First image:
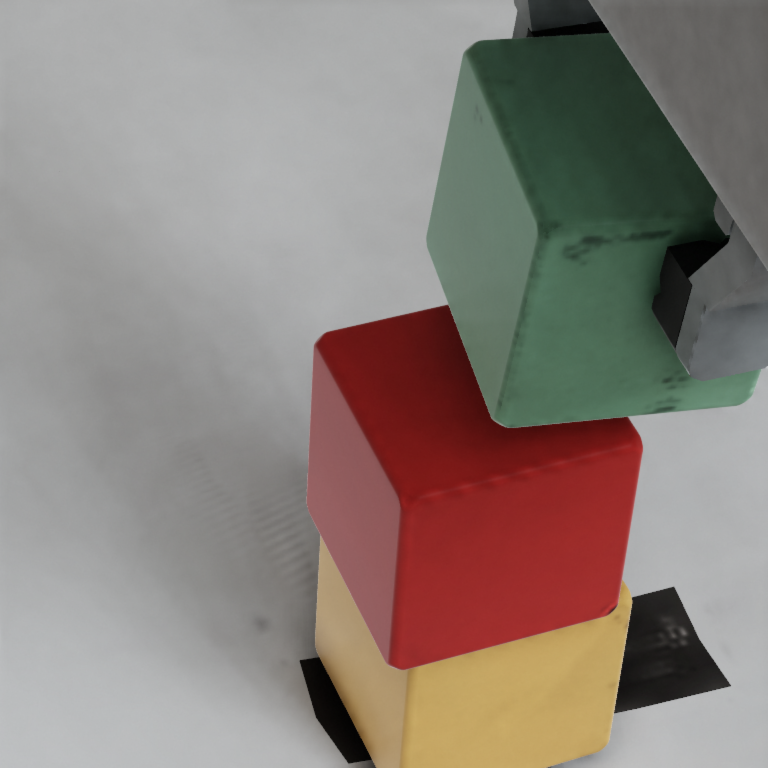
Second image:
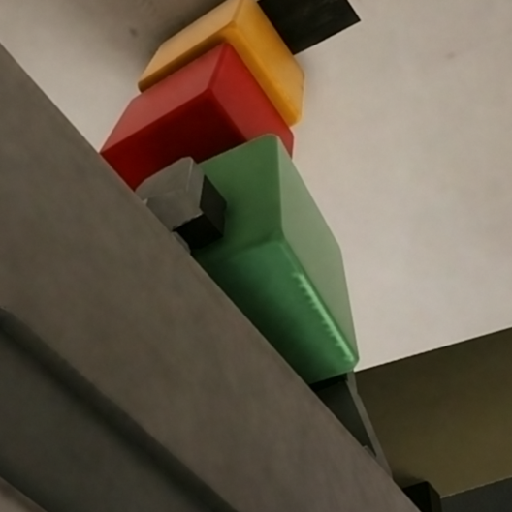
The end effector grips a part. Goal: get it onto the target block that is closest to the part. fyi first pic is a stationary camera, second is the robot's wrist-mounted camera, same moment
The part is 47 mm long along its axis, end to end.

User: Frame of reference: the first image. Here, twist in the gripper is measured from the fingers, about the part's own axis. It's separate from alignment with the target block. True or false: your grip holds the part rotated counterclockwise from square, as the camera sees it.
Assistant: False

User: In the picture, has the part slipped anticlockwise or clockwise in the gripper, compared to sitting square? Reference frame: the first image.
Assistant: clockwise

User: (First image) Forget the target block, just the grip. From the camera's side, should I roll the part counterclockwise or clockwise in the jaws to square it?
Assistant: counterclockwise

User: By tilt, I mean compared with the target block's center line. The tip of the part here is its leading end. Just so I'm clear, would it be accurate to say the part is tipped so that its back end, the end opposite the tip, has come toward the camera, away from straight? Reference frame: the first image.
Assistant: Yes

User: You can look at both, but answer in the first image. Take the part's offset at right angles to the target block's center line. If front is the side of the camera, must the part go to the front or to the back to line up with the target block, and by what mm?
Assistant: To the back, 2 mm.

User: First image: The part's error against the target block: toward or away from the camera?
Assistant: Toward

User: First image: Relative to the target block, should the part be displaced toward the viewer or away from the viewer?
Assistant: Away from the viewer

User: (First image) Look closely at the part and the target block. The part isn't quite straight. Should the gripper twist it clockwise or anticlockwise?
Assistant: anticlockwise

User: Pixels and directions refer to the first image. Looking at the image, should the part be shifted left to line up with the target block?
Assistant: Yes

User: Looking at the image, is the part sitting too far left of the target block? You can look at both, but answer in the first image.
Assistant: No

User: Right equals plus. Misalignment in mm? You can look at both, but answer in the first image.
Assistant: 18 mm

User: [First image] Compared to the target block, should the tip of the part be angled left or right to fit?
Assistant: Right.
